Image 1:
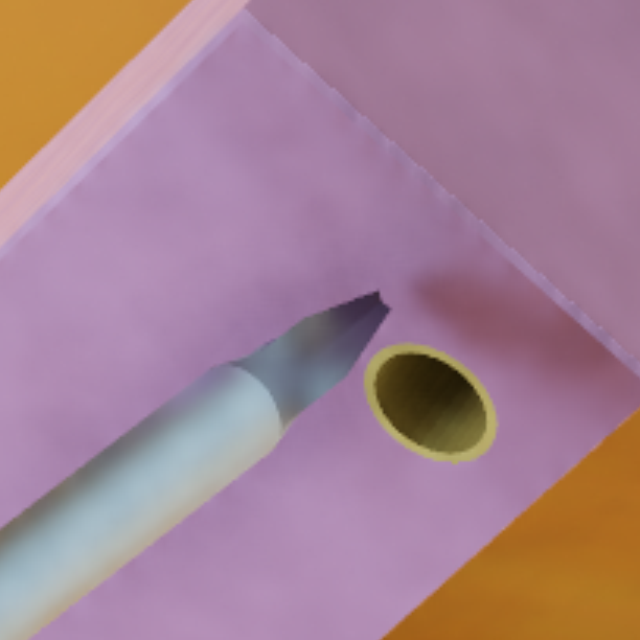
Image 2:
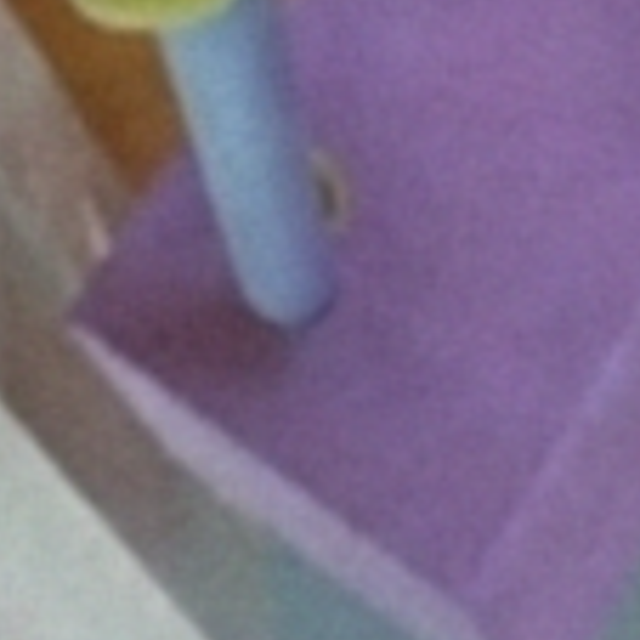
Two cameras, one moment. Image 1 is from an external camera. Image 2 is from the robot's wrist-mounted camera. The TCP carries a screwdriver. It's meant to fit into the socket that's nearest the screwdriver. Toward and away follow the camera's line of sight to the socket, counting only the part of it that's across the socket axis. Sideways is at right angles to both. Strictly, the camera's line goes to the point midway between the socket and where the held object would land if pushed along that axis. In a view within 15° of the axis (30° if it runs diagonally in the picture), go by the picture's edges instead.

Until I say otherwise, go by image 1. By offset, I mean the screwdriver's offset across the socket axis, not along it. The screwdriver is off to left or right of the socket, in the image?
Left
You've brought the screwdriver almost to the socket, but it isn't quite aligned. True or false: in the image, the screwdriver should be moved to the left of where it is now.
False
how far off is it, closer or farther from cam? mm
closer, 6.2 mm
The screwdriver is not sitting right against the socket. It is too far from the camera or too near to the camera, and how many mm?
Too near to the camera, by 6.2 mm.
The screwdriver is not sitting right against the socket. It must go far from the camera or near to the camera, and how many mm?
Far from the camera, by 6.2 mm.
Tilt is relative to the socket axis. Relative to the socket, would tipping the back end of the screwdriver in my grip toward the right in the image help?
Yes
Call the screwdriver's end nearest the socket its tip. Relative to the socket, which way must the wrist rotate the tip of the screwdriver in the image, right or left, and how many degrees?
Left, 11.1 degrees
